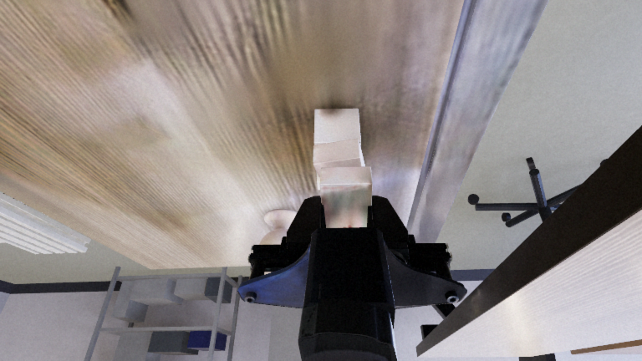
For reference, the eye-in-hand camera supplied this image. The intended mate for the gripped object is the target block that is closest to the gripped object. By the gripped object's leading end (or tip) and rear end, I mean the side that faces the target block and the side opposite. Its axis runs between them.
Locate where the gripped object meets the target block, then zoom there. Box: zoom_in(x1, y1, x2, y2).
zoom_in(290, 120, 420, 250)
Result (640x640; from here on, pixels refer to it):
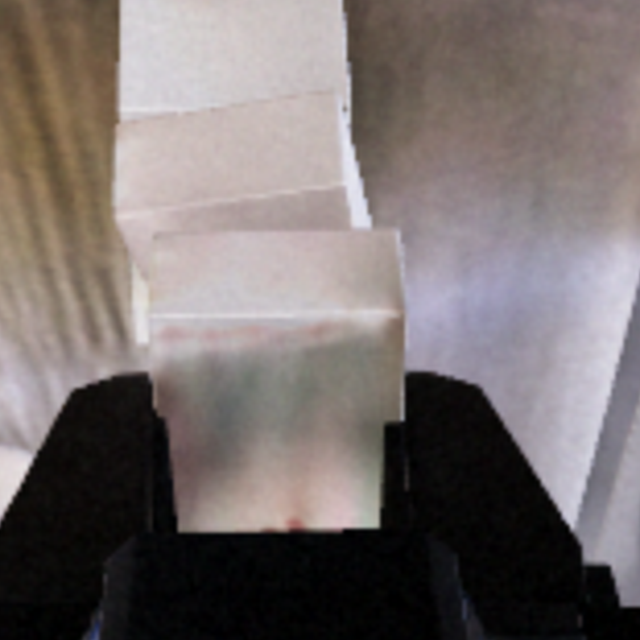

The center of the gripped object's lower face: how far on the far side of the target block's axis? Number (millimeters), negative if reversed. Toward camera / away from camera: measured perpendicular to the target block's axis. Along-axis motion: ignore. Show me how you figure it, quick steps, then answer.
Leading end at (279, 403), target block at (271, 324)
Gap along the axis ≈ 14.5 mm
Pushed straight on, it lands at (275, 307)
Its miss has a component of 16.8 px toward the camera
Scale that way ≈ 3.84 px/mm
Offset = 16.8 / 3.84 = 4.4 mm
Final answer: -4.4

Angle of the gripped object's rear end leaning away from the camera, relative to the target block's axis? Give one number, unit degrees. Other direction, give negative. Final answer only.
-15

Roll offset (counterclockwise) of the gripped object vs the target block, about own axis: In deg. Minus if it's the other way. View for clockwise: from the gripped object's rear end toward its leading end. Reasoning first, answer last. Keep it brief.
Across its leading end, its midline runs from (168, 405) to (392, 401)
Matched to the target block, that would run from (171, 417) to (391, 388)
So it's rolled about 10° clockwise
Final answer: -10

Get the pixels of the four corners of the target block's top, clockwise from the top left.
(108, 218), (347, 184), (405, 411), (212, 433)

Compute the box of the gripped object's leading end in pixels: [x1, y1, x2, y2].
[151, 224, 400, 548]

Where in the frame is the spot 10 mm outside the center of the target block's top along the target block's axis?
(274, 389)

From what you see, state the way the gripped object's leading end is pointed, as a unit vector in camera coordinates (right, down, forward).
[0.05, -0.68, 0.73]

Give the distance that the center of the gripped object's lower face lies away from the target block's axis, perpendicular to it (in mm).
4.4 mm
